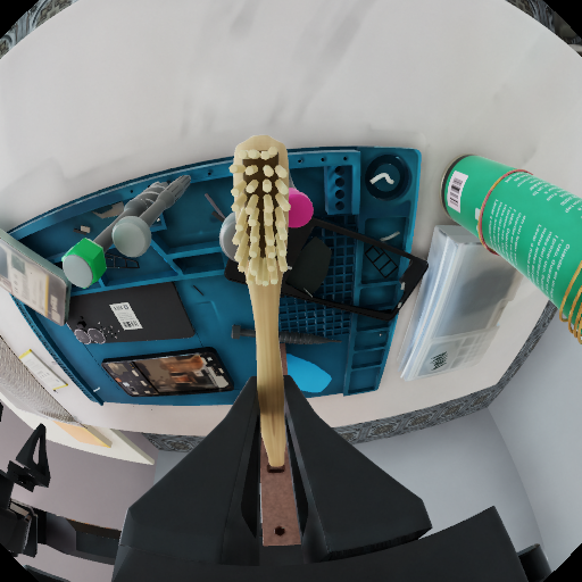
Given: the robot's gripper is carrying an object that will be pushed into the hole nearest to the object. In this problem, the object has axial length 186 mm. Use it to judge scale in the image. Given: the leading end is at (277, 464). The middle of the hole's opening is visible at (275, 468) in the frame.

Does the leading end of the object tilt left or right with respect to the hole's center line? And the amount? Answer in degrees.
Right, 1 degree
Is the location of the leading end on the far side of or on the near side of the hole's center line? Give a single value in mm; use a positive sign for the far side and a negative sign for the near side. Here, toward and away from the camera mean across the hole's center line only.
-0.4
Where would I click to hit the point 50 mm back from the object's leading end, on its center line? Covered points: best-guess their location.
(274, 439)
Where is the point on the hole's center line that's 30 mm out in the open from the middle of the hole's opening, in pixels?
(275, 455)
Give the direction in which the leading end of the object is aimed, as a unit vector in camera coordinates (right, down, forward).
[-0.02, 0.81, 0.59]
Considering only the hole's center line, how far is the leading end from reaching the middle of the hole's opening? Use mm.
Can't tell exactly from this far: roughly 3 to 25 mm. A closer look would help.
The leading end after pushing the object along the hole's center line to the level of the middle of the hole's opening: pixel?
(277, 468)
